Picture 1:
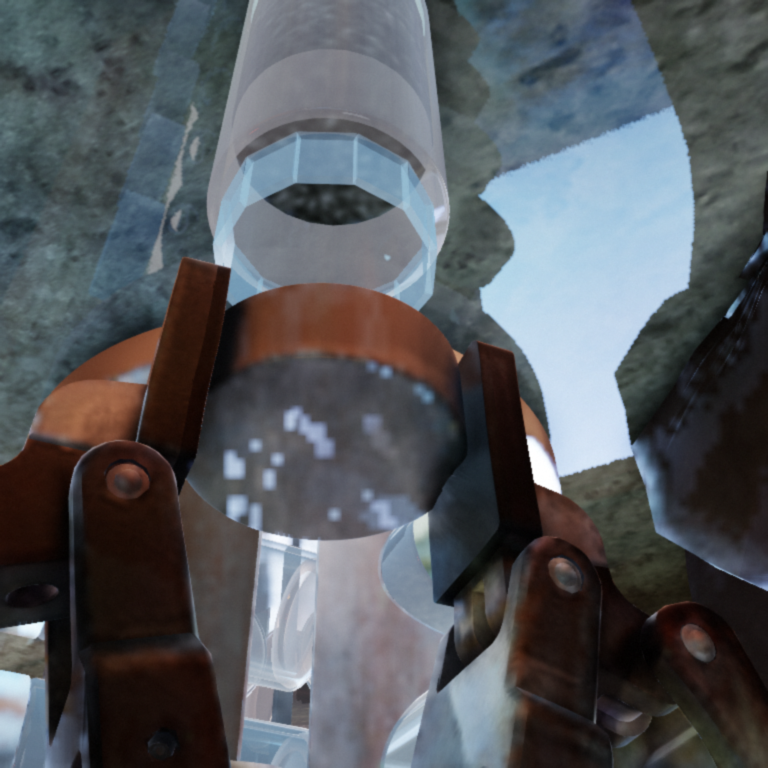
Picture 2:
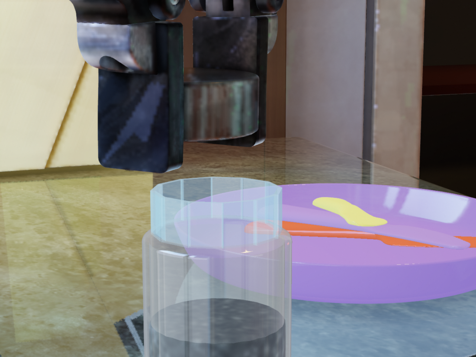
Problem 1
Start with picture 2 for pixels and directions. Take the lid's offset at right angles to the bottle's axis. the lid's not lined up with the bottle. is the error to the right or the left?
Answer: to the left

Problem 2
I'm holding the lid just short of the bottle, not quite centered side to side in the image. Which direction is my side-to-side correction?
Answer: Rightward.

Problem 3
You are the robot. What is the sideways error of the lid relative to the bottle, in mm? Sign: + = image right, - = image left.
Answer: -9.7 mm

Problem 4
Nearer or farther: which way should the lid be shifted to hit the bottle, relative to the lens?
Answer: Nearer
